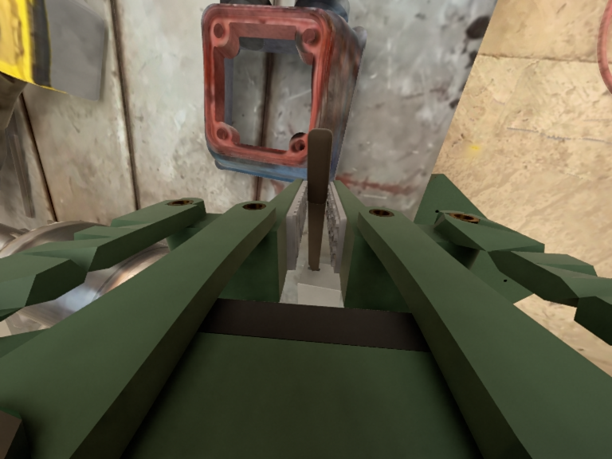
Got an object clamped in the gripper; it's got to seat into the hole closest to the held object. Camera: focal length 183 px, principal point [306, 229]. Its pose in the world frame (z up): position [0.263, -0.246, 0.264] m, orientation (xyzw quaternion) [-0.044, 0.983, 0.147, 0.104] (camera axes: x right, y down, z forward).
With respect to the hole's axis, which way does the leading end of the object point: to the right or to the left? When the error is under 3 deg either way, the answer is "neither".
neither
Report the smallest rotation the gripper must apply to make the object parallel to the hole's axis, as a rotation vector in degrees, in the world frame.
[8, 1, 2]
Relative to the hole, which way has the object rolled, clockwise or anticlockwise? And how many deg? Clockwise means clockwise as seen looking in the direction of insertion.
Hard to tell from this view: somewhere between 27 deg clockwise and 7 deg anticlockwise. I'd look again from closer, or from another side.
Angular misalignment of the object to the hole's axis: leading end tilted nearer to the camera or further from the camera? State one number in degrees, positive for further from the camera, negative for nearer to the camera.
9
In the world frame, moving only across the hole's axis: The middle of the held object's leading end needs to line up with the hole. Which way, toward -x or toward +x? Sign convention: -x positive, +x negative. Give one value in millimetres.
-1
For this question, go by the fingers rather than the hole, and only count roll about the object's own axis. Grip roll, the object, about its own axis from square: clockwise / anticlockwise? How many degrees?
Hard to tell from this view: somewhere between 38 deg clockwise and 5 deg clockwise. I'd look again from closer, or from another side.
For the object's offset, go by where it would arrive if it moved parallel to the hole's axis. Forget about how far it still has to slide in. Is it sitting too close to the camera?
Yes
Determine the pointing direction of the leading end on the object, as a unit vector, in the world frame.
[0.04, 0.93, -0.37]
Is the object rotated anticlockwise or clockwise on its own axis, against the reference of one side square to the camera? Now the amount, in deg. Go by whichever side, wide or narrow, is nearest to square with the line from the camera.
Unclear from this view: somewhere between 14 deg clockwise and 19 deg anticlockwise. A closer look or another angle would help.
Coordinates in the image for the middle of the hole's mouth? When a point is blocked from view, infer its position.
[313, 268]
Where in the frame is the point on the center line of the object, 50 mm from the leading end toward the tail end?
[315, 230]
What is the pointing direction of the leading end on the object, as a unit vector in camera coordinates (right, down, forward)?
[-0.01, 0.78, 0.63]
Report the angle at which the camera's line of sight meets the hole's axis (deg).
47 deg
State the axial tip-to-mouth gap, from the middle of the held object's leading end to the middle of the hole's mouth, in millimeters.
4 mm
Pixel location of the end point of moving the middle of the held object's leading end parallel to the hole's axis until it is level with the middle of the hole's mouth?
[313, 274]
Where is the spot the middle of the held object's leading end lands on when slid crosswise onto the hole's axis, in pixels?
[313, 265]
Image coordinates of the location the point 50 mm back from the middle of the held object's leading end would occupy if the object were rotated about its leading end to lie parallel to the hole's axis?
[314, 225]
